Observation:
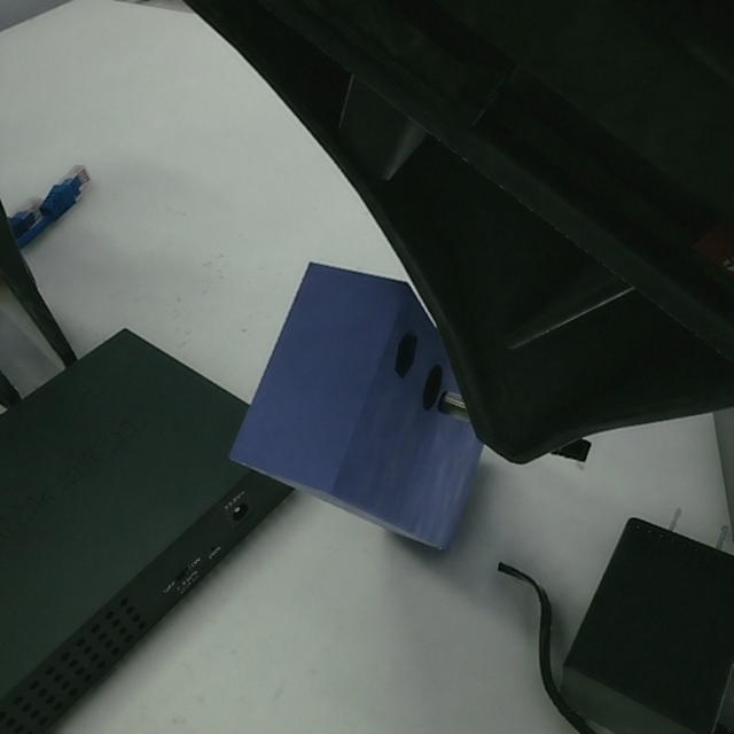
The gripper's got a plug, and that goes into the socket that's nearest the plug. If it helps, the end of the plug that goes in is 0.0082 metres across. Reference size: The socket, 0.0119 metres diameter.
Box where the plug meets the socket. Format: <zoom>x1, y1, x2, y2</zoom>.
<zoom>390, 330, 530, 470</zoom>
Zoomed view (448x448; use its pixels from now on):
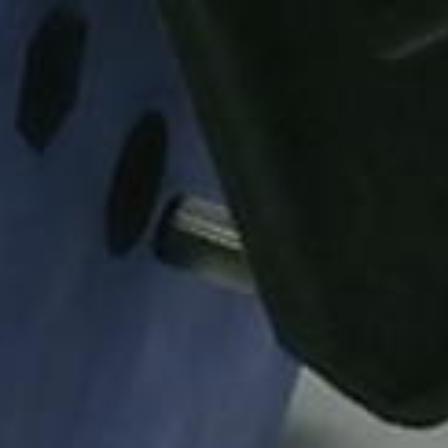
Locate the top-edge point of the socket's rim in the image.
[157, 107]
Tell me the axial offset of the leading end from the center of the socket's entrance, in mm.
3 mm
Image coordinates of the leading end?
[165, 225]
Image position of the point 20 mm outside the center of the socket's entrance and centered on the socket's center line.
[387, 250]
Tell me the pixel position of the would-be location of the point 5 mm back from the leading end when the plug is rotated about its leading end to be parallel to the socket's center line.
[226, 242]
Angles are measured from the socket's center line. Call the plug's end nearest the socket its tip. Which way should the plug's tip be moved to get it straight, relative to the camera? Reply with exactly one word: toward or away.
away
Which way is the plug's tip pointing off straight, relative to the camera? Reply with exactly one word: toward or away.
toward
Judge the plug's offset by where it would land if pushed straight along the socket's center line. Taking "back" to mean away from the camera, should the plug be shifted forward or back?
back
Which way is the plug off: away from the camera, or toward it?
toward
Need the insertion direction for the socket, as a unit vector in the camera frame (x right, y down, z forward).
[-0.88, -0.24, 0.41]
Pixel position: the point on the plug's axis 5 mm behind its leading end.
[226, 247]
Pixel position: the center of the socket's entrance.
[137, 182]
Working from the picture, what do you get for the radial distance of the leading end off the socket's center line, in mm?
3 mm
